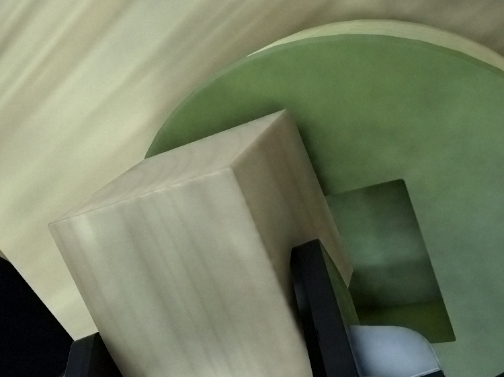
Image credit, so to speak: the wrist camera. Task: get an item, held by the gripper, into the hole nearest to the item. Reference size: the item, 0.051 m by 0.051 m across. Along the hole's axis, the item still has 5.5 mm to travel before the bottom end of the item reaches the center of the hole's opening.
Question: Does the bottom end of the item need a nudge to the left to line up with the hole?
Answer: no

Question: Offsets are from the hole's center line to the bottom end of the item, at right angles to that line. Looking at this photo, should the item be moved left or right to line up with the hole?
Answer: It should be moved right.

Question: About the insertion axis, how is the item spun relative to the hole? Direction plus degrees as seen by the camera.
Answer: CCW 2°

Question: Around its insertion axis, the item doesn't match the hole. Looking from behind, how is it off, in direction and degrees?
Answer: Counter-clockwise by 2°

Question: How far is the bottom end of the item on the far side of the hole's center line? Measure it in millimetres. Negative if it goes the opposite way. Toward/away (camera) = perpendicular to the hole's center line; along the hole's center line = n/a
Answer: -7.9

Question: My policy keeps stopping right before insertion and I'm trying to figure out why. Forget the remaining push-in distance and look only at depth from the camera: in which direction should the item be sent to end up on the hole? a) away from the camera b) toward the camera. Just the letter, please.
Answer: a

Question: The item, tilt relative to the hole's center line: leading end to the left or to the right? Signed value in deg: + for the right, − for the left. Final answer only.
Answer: 0
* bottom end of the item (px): (242, 212)
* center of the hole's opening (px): (339, 276)
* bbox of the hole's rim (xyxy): [233, 178, 456, 355]
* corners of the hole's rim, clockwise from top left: (233, 217), (403, 178), (456, 341), (287, 355)
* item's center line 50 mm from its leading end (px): (175, 298)
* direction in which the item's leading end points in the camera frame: [0.41, -0.33, 0.85]
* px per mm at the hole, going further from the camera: 2.9
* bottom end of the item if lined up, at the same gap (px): (336, 285)
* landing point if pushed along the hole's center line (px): (247, 205)
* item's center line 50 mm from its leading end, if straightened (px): (177, 298)
